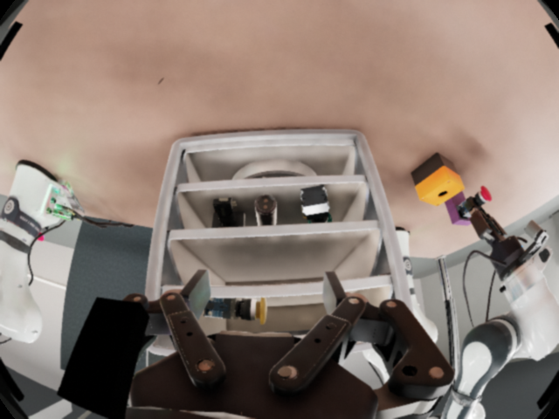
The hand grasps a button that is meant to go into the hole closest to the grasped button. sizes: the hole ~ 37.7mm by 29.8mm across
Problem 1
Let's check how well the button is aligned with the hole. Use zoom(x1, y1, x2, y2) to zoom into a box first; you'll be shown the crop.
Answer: zoom(420, 150, 520, 250)
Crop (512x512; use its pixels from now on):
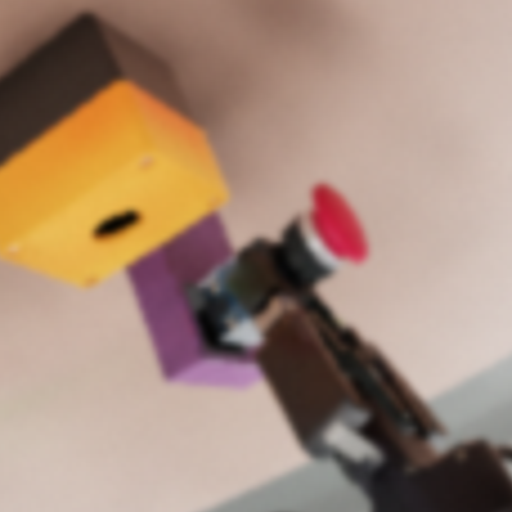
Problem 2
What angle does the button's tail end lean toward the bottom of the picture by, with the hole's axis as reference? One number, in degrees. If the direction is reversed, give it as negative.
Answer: -5
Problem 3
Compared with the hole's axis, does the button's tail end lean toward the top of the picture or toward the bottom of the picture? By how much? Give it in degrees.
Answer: Up, 5°
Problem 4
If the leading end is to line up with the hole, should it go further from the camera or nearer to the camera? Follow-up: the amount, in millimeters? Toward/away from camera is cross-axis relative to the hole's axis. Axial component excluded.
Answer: Hard to tell from this view: somewhere between 19.0 mm nearer and 3.0 mm further. A closer look or another angle would help.
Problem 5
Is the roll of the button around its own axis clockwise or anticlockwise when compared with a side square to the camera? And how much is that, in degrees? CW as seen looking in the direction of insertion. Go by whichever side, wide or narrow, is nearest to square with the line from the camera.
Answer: Clockwise, 21°
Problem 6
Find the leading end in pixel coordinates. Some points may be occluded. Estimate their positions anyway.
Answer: (223, 319)
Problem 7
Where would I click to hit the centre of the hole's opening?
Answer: (215, 319)
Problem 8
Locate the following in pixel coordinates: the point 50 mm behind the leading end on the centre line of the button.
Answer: (301, 256)
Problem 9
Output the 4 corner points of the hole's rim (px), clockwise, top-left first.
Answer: (185, 286), (223, 294), (244, 352), (207, 347)
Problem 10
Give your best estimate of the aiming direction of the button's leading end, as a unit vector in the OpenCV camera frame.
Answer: [-0.25, 0.53, 0.81]
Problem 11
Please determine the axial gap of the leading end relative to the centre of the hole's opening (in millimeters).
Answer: 1.7 mm
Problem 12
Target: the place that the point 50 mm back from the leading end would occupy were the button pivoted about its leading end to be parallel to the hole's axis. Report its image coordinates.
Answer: (305, 265)
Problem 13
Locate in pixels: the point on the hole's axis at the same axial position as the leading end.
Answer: (218, 318)
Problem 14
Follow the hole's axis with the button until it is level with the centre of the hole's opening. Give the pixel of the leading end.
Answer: (220, 320)
